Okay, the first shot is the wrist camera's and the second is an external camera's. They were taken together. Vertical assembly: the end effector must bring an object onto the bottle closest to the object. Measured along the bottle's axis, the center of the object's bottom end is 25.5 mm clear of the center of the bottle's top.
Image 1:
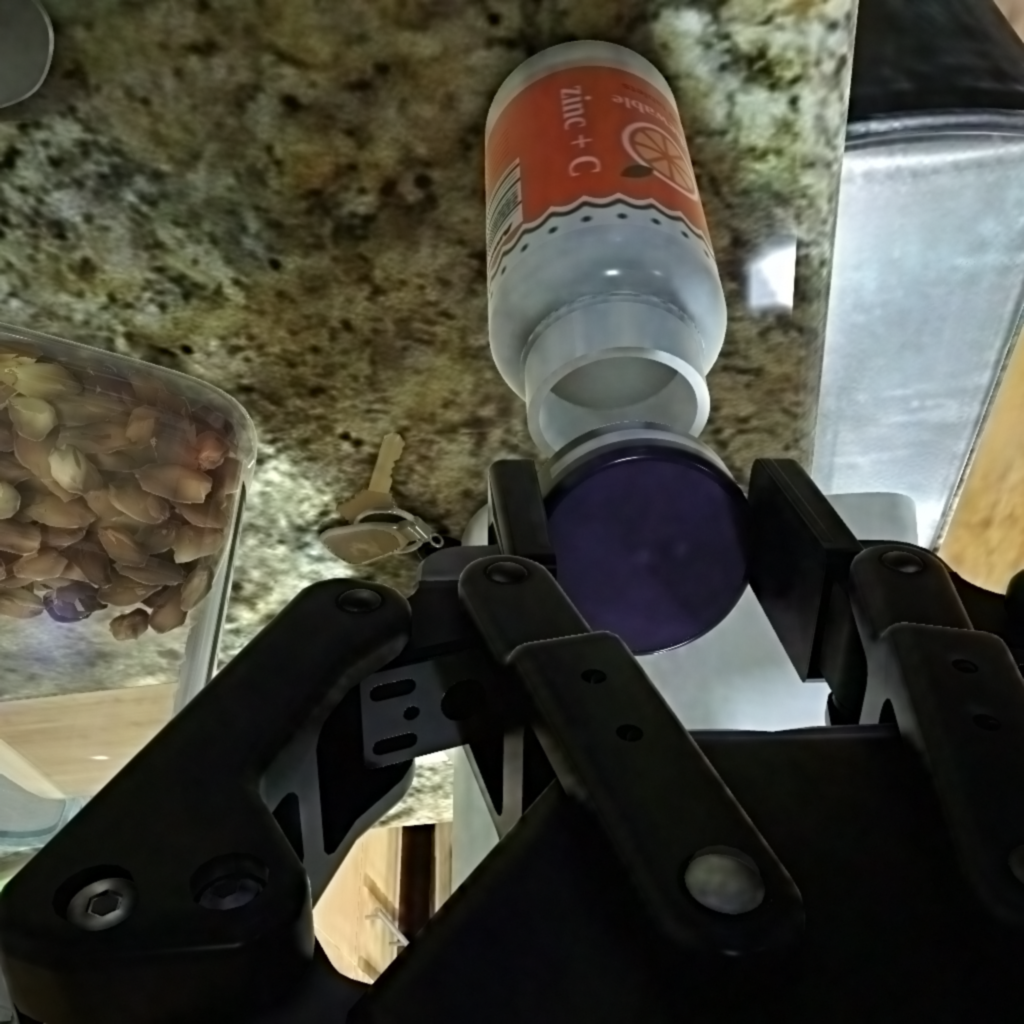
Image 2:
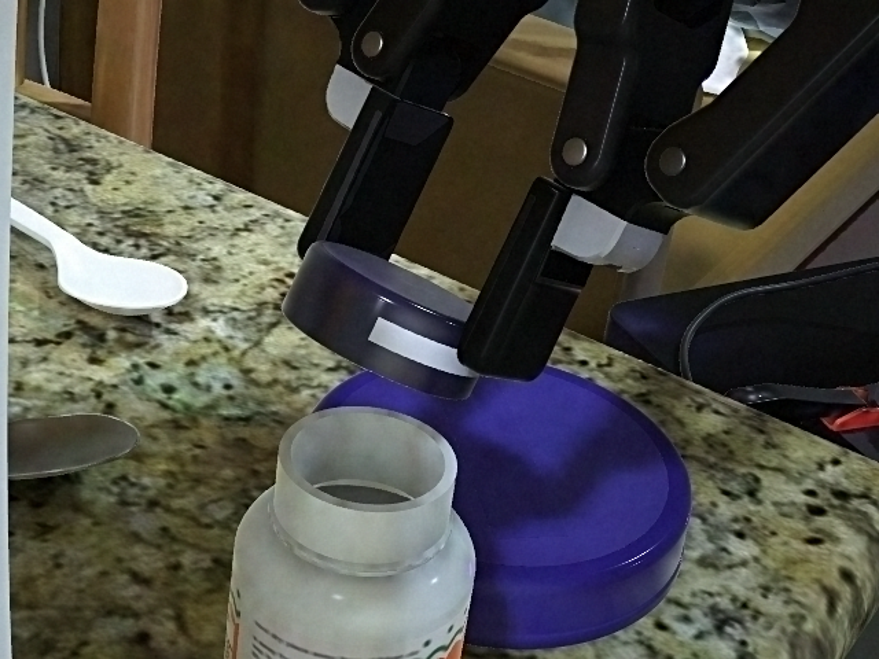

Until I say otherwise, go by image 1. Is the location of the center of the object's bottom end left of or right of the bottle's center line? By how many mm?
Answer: left, 0.4 mm

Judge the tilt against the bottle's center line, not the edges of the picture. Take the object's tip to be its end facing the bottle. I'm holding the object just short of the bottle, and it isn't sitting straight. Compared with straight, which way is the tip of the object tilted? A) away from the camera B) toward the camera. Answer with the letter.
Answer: A

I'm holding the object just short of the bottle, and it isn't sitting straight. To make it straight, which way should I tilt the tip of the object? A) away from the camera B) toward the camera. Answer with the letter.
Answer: B

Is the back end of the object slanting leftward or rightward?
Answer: It slants rightward.

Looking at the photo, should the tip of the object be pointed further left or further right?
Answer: It should be pointed further right.

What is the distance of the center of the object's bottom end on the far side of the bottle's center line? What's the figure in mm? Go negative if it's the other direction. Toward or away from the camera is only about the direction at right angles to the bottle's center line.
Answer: 1.9

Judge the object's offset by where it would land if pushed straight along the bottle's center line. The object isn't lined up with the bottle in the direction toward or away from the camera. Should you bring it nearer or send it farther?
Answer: Nearer
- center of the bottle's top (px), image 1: [618, 415]
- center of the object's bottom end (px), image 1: [630, 523]
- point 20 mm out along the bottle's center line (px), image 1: [628, 493]
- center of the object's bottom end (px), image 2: [375, 352]
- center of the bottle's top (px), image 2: [368, 456]
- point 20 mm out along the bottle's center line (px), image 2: [379, 373]
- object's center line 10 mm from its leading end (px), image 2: [397, 305]
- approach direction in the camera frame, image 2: [-0.13, 0.85, 0.51]
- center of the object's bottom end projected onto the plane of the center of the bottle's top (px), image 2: [361, 460]
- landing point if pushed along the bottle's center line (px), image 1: [616, 422]

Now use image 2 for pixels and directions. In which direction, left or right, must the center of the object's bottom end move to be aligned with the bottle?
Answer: right

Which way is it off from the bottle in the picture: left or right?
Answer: Left
